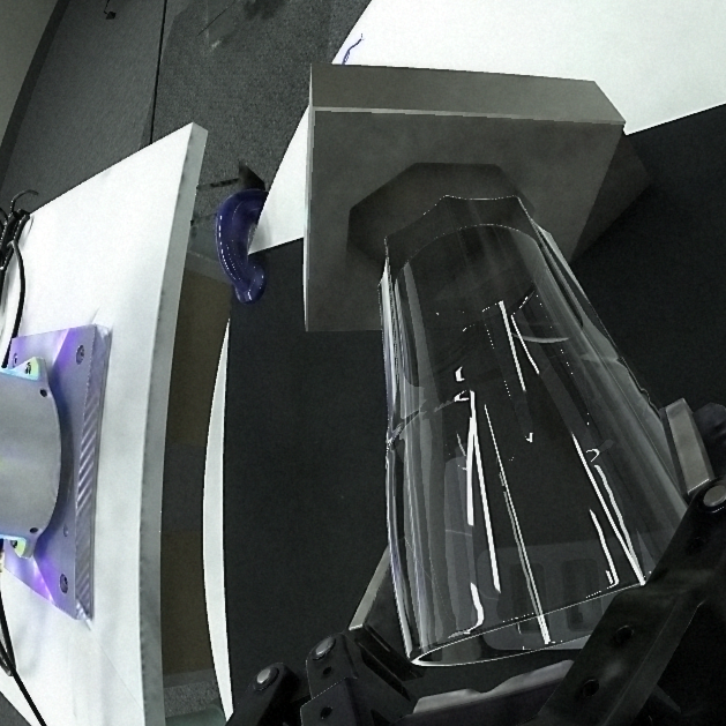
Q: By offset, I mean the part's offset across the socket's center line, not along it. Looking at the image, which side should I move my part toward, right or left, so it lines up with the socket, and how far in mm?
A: Left, 5.7 mm

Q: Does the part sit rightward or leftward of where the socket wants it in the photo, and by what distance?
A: Rightward, 5.7 mm

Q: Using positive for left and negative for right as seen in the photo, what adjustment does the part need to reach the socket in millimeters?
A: +5.7 mm

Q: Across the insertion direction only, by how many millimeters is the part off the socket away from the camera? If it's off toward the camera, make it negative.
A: +6.8 mm
